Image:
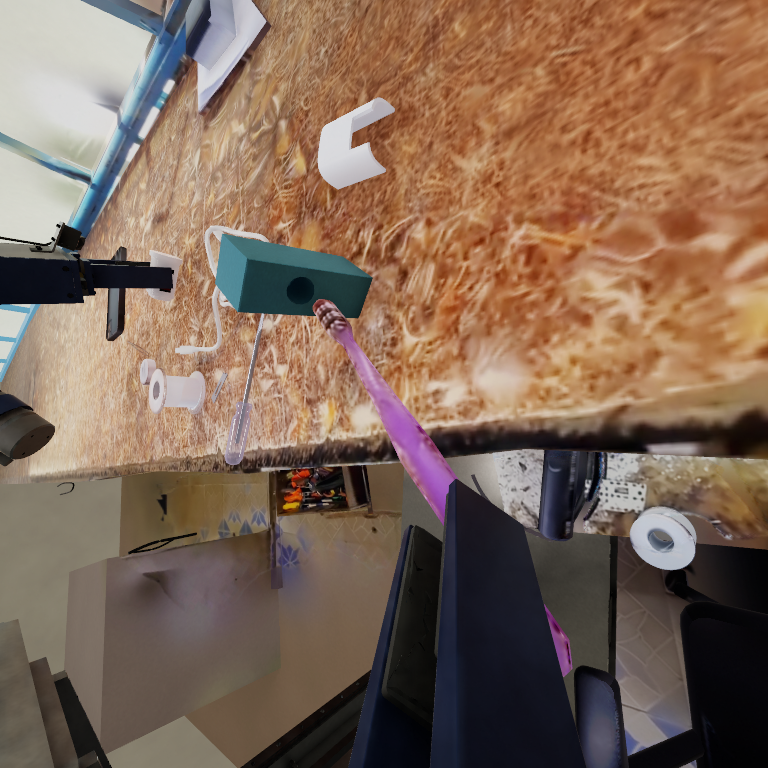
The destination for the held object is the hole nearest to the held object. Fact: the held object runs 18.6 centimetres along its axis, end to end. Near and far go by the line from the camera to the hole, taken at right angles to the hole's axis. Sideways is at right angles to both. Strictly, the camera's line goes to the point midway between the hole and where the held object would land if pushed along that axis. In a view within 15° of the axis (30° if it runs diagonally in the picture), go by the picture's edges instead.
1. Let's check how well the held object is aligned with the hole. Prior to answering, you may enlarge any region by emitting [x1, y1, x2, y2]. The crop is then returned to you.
[250, 230, 380, 360]
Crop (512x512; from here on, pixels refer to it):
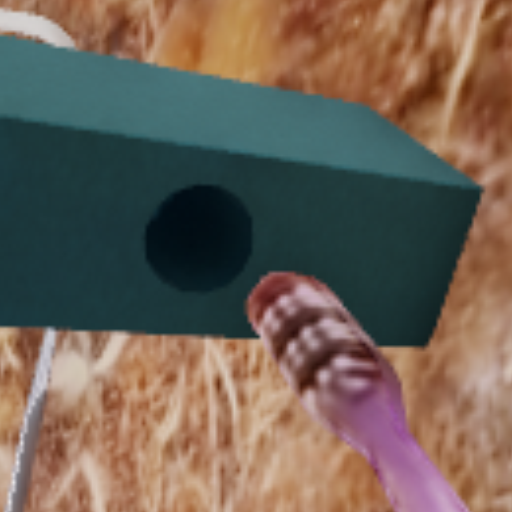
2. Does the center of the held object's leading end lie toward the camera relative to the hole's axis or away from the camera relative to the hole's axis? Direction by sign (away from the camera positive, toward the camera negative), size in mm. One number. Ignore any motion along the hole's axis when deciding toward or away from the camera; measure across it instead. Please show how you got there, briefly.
Leading end at (281, 291), hole at (200, 241)
Gap along the axis ≈ 24.9 mm
Pushed straight in, it lands at (201, 219)
Its miss has a component of 14.2 px toward the camera
Scale that way ≈ 5.48 px/mm
Offset = 14.2 / 5.48 = 2.6 mm
=> -2.6
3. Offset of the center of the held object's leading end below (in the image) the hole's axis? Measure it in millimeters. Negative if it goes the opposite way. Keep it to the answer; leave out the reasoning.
-2.7
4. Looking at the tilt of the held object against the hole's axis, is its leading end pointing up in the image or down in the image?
up
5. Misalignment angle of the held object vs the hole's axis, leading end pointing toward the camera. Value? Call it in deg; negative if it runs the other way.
-3
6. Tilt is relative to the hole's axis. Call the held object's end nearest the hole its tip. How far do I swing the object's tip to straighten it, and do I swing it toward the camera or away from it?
3°, toward the camera
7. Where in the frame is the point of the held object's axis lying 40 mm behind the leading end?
(391, 457)
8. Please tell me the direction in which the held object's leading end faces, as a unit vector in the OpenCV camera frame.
[-0.46, -0.66, 0.60]
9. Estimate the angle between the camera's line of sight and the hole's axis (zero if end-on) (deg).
37 degrees
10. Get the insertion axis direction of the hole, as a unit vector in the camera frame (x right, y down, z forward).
[-0.59, -0.57, 0.57]
